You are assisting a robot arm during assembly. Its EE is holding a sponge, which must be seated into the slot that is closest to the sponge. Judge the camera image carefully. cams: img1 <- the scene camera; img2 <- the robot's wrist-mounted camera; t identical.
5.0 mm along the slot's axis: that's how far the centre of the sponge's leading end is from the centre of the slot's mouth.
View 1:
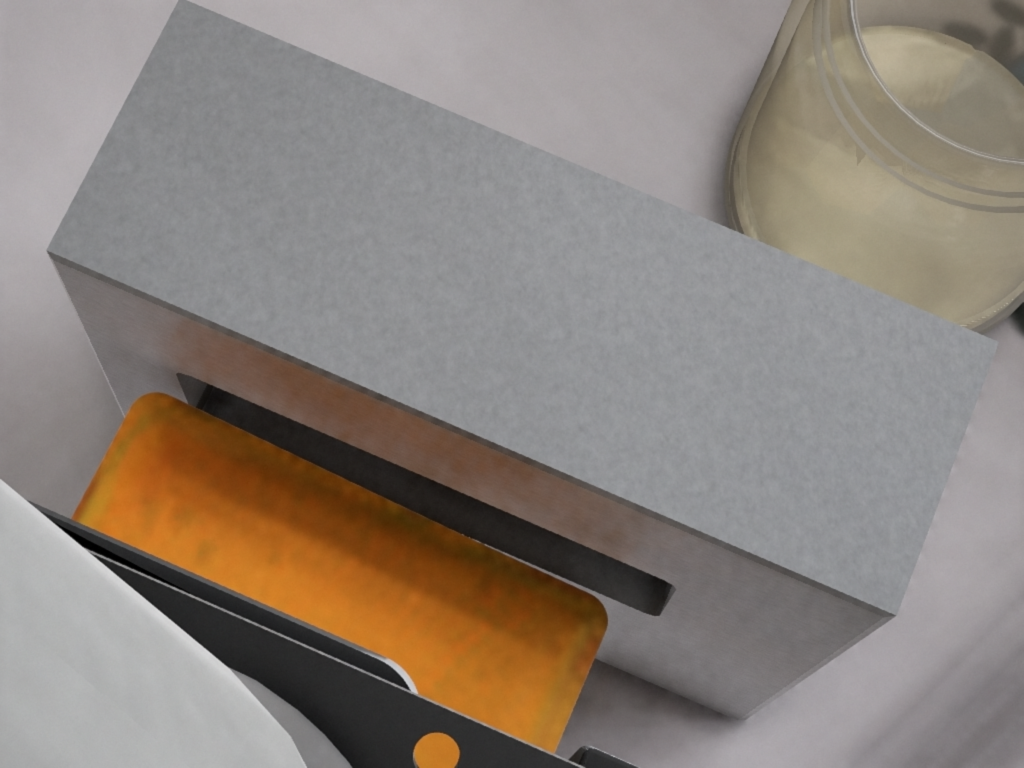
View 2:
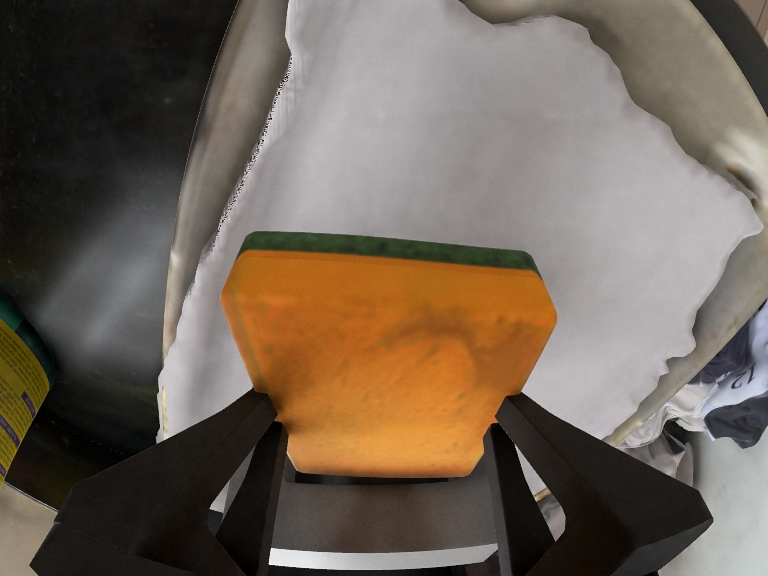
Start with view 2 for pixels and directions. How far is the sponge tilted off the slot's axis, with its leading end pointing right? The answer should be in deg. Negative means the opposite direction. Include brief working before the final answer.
Leading end at [383, 455]
50 mm back along its center line: [388, 398]
If it were straight, that would be at [385, 382]
The difference has a component of 2.7 px right
At about 3.17 px/mm, that's 2.7 / 3.17 = 0.9 mm
Its tail end leans asin(0.9 / 50) = 1° that way, so its leading end points left
Final answer: -1
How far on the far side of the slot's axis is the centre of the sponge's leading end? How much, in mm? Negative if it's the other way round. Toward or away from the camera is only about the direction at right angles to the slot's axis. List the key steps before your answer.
View 2: leading end at [383, 455], slot at [370, 459]
View 1: leading end at [375, 513], slot at [424, 497]
Let g be the gap along the axis, d the offset away from view 2's camera, and s the offset to the right in view 2
s ≈ 5.4 mm
In view 2 it looks 1.6 mm out along the axis: 0.46 g + 0.89 d - 0.03 s = 1.6
In view 1 it looks 4.8 mm out along the axis: 0.98 g + 0.21 d + 0.01 s = 4.8
Solving: g = 5.0 mm, d = -0.6 mm
Final answer: -0.6
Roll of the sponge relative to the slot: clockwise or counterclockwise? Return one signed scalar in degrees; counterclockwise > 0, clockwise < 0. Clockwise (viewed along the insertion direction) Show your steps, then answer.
Across its leading end, its midline runs from [301, 450] to [464, 454]
Matched to the slot, that would run from [300, 453] to [464, 451]
So it's rolled about 2° clockwise
Final answer: -2
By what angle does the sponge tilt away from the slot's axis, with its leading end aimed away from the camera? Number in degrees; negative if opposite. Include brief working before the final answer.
Leading end at [383, 455]
50 mm back along its center line: [388, 398]
If it were straight, that would be at [385, 382]
The difference has a component of 15.5 px towards the camera
At about 2.48 px/mm, that's 15.5 / 2.48 = 6.2 mm
Its tail end leans asin(6.2 / 50) = 7° that way, so its leading end points away from the camera
Final answer: +7
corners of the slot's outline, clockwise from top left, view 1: [174, 368], [681, 587], [657, 618], [191, 416]
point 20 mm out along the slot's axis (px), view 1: [366, 625]
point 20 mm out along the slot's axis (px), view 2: [370, 436]
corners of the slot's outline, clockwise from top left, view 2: [288, 432], [452, 431], [460, 481], [281, 482]
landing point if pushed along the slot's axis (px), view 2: [383, 460]
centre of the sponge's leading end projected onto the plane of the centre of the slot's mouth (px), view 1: [389, 481]
